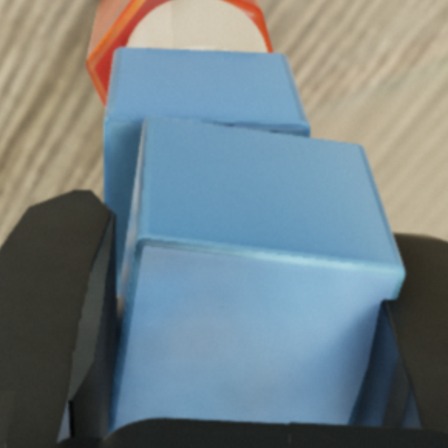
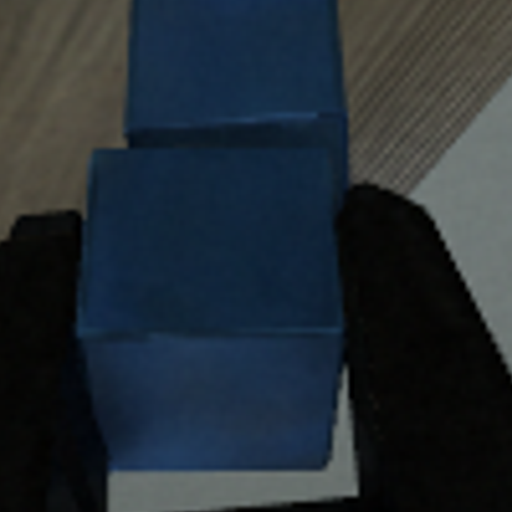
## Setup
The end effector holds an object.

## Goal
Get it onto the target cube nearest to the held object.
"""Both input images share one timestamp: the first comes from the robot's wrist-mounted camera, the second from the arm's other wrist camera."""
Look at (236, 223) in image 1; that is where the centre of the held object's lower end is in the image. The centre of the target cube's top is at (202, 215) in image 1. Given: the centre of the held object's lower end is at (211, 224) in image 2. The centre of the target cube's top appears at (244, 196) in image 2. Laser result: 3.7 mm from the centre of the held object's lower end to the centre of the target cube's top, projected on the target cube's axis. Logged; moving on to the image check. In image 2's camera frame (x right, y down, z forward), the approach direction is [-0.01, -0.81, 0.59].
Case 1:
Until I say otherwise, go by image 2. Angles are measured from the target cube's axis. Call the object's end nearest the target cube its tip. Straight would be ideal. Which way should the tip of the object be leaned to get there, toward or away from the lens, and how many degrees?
Toward the lens, 4°
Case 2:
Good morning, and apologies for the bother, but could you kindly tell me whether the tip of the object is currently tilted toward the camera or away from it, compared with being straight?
Away
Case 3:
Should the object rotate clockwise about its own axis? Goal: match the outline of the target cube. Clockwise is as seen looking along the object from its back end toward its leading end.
No
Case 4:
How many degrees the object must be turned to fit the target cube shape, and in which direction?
6° counterclockwise
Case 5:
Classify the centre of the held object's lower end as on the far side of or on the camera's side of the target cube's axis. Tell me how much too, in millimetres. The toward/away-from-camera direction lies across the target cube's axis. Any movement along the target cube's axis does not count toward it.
Far side, 1.4 mm
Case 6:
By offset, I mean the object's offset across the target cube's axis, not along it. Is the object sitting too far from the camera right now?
Yes
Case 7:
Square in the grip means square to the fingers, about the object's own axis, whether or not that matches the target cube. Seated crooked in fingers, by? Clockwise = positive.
+7°
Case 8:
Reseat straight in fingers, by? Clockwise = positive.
-7°
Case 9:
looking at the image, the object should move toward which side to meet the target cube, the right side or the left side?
the right side
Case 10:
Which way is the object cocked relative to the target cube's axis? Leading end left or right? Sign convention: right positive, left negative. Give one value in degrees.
0
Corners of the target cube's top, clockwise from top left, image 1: (102, 115), (313, 123), (290, 303), (102, 297)
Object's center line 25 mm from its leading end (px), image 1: (246, 338)
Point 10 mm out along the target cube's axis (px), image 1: (204, 251)
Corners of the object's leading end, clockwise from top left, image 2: (89, 144), (331, 143), (316, 294), (106, 295)
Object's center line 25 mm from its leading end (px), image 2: (212, 382)
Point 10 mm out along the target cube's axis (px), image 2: (245, 256)
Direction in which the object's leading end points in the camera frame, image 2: [-0.01, -0.77, 0.64]
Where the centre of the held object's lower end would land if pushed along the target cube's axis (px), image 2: (211, 202)
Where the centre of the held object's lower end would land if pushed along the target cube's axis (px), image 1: (234, 210)
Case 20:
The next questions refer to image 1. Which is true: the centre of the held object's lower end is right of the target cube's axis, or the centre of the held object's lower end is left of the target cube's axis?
Right
